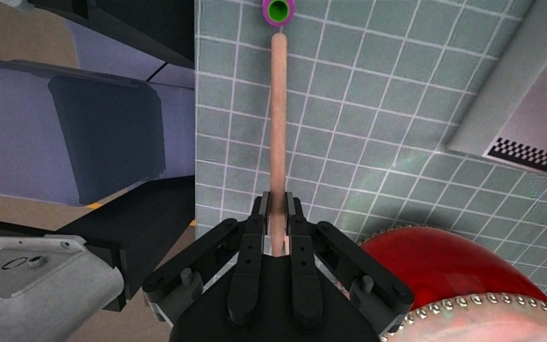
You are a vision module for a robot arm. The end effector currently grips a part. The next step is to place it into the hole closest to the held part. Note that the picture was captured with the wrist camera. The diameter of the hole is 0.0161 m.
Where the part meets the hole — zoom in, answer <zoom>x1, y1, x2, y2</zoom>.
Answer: <zoom>220, 0, 330, 110</zoom>
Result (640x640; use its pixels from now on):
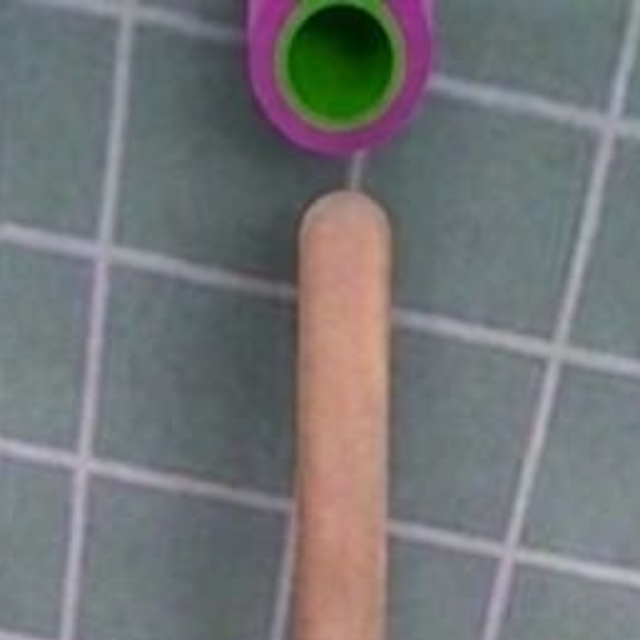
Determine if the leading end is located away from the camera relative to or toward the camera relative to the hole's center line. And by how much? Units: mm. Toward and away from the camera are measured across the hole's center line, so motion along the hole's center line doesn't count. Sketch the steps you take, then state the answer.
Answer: Leading end at (345, 214), hole at (340, 64)
Gap along the axis ≈ 8.8 mm
Pushed straight in, it lands at (345, 168)
Its miss has a component of 104.1 px away from the camera
Scale that way ≈ 6.41 px/mm
Offset = 104.1 / 6.41 = 16.2 mm
=> away, 16.2 mm
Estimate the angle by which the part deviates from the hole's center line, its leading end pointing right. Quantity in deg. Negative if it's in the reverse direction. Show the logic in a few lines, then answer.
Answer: Leading end at (345, 214)
50 mm back along its center line: (342, 516)
If it were straight, that would be at (345, 487)
The difference has a component of 2.3 px left
At about 6.08 px/mm, that's 2.3 / 6.08 = 0.4 mm
Its tail end leans asin(0.4 / 50) = 0° that way
=> 0
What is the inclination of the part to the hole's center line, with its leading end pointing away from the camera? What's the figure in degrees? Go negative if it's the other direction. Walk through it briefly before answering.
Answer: If it were straight, the part would be seen about 43° from end-on
It's seen about 53° from end-on
Its tail end leans 53 - 43 = 10° away from the camera, so its leading end points toward the camera
=> -10
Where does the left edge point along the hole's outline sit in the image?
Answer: (287, 65)
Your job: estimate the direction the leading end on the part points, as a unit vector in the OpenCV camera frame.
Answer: [0.01, -1.00, -0.03]
